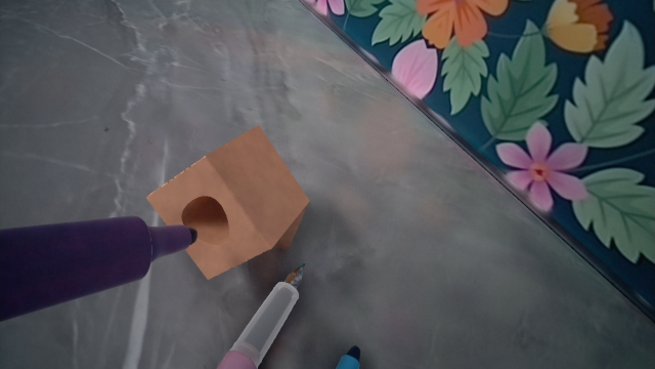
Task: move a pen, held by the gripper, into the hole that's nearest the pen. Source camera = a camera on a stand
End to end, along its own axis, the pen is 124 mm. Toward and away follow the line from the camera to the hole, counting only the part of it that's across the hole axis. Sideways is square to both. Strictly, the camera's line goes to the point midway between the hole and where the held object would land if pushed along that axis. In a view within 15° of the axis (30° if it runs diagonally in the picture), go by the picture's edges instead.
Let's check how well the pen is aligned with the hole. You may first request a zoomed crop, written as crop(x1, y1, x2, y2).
crop(10, 70, 280, 340)
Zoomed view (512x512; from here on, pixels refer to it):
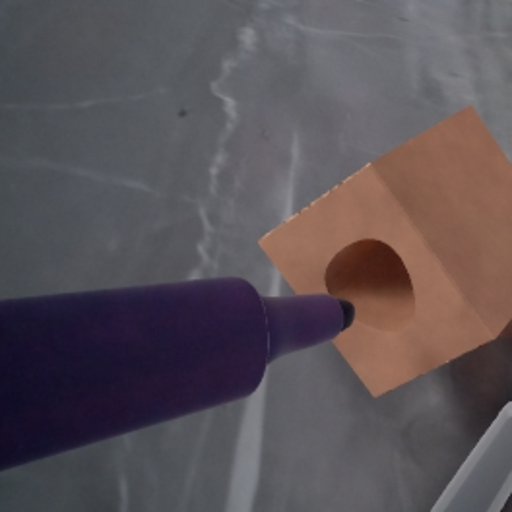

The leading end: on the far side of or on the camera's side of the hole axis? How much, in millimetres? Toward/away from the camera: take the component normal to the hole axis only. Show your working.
Leading end at (352, 314), hole at (371, 286)
Gap along the axis ≈ 11.3 mm
Pushed straight in, it lands at (390, 282)
Its miss has a component of 16.9 px towards the camera
Scale that way ≈ 4.5 px/mm
Offset = 16.9 / 4.5 = 3.8 mm
So: camera's side, 3.8 mm

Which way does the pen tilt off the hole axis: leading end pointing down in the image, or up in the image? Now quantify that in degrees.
down, 18°
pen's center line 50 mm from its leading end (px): (39, 376)
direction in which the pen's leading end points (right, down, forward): [0.32, -0.01, 0.95]
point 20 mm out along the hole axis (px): (299, 346)
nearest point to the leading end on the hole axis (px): (333, 318)
